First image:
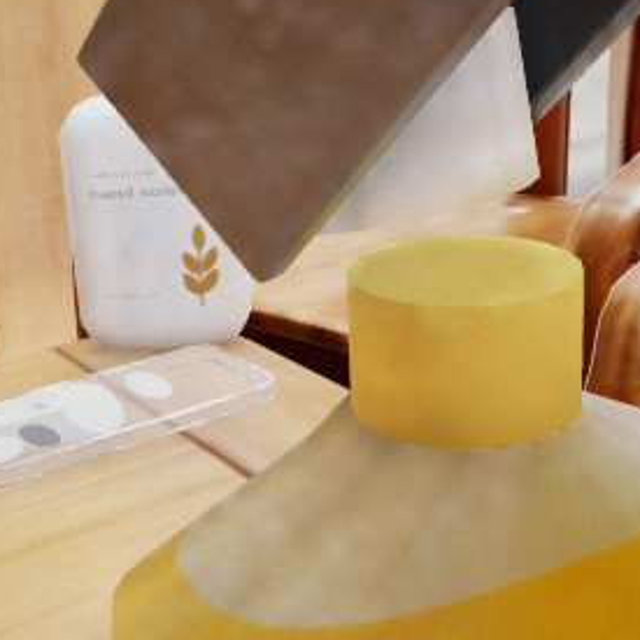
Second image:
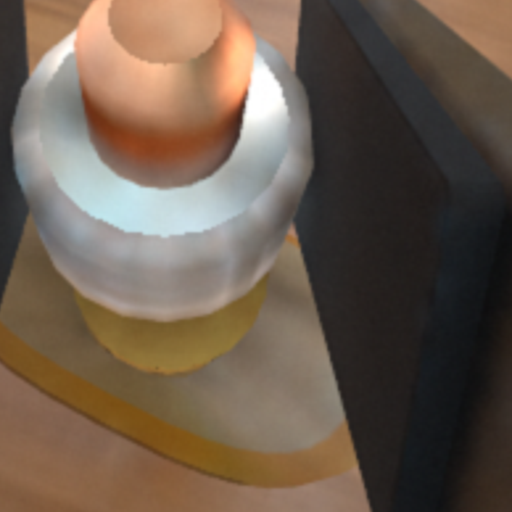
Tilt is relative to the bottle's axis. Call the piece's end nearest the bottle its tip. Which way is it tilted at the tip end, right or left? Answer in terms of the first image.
right
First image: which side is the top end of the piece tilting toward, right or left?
left
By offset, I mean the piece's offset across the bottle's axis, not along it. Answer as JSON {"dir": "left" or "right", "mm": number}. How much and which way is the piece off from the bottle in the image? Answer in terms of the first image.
{"dir": "left", "mm": 7.1}
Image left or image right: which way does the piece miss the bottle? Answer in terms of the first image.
Image left
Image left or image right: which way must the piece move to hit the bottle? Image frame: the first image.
Image right
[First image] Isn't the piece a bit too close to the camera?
No
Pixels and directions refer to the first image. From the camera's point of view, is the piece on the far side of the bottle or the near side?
The far side
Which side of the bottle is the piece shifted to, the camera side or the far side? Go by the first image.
The far side, 3.1 mm.
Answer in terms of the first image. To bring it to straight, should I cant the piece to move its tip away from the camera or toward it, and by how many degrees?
Tip away from the camera, 4°
